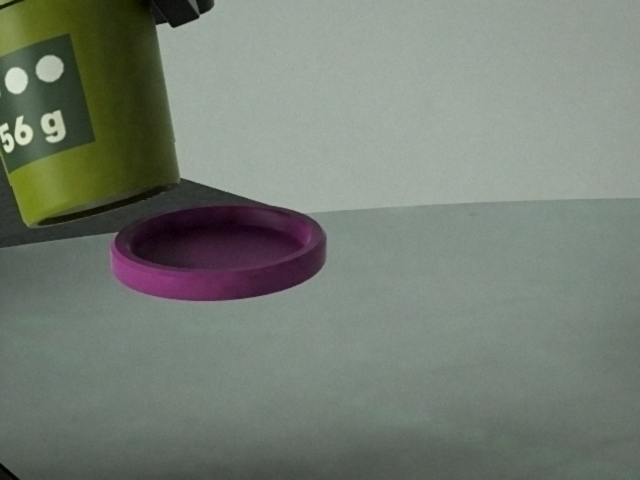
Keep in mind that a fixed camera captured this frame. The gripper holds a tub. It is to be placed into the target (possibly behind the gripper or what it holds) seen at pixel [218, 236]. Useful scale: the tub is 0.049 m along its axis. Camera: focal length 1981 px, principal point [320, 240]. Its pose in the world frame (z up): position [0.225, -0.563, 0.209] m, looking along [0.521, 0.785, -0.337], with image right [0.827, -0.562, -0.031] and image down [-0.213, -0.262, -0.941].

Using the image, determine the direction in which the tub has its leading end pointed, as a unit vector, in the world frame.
[0.01, -0.45, -0.89]

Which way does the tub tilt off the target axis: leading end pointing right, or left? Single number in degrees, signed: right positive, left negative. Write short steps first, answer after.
Leading end at [104, 205]
30 mm back along its center line: [67, 80]
If it were straight, that would be at [95, 78]
The difference has a component of 29.5 px left
At about 4.46 px/mm, that's 29.5 / 4.46 = 6.6 mm
Its top leans asin(6.6 / 30) = 13° that way, so its leading end points right
=> 13

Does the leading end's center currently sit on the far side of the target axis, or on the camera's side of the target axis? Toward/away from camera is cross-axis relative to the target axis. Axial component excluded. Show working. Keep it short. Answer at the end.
Leading end at [104, 205], target at [218, 236]
Gap along the axis ≈ 9.6 mm
Pushed straight in, it lands at [107, 245]
Its miss has a component of 2.6 px towards the camera
Scale that way ≈ 1.45 px/mm
Offset = 2.6 / 1.45 = 1.8 mm
=> Camera's side

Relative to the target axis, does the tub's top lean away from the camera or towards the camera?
Away

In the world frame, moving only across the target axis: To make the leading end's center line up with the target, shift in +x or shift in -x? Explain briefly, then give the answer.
Move right ≈ 25.7 mm, along [0.88, -0.48, 0.00]
Move away from the camera ≈ 1.8 mm, along [0.48, 0.88, 0.00]
x: 25.7 × 0.88 + 1.8 × 0.48 = 23.5 mm
=> +x

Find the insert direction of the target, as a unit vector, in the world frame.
[0.00, 0.00, -1.00]

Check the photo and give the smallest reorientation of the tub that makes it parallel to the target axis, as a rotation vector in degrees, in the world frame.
[27, 0, 0]

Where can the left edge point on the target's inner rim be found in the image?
[126, 241]

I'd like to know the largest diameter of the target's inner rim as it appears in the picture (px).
183 px

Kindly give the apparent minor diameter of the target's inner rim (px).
61 px

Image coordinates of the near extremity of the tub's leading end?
[93, 200]

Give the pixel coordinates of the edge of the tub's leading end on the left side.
[25, 228]

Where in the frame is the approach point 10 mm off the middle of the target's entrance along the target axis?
[216, 195]

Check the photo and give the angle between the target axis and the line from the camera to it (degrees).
71°

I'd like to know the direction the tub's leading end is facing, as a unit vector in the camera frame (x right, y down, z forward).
[0.28, 0.96, -0.05]

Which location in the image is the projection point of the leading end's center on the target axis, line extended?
[216, 196]
